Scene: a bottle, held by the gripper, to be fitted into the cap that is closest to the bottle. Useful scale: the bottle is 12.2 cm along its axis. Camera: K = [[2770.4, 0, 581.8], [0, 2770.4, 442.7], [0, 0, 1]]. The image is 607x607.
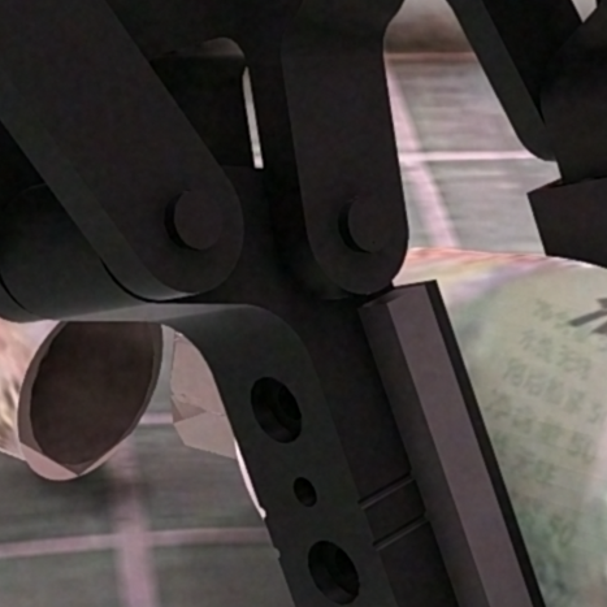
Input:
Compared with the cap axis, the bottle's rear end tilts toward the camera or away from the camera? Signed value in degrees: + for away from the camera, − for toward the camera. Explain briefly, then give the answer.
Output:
If it were straight, the bottle would be seen about 53° from end-on
It's seen about 47° from end-on
Its rear end leans 53 - 47 = 6° toward the camera, so its leading end points away from the camera
=> -6

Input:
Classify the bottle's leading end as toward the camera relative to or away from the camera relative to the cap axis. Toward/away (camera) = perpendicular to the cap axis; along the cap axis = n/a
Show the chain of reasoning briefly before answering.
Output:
Leading end at (219, 367), cap at (92, 382)
Gap along the axis ≈ 13.2 mm
Pushed straight in, it lands at (131, 330)
Its miss has a component of 14.4 px away from the camera
Scale that way ≈ 5.78 px/mm
Offset = 14.4 / 5.78 = 2.5 mm
=> Away

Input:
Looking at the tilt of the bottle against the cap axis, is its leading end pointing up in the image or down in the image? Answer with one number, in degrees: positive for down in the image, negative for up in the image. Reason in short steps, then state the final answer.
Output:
Leading end at (219, 367)
50 mm back along its center line: (584, 453)
If it were straight, that would be at (590, 522)
The difference has a component of 60.1 px up in the image
At about 10.07 px/mm, that's 60.1 / 10.07 = 6.0 mm
Its rear end leans asin(6.0 / 50) = 7° that way, so its leading end points down in the image
=> 7
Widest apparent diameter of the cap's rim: 171 px
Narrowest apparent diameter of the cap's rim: 109 px
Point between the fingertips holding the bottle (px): (579, 526)
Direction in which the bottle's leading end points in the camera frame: [-0.80, -0.19, 0.58]
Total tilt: 9°
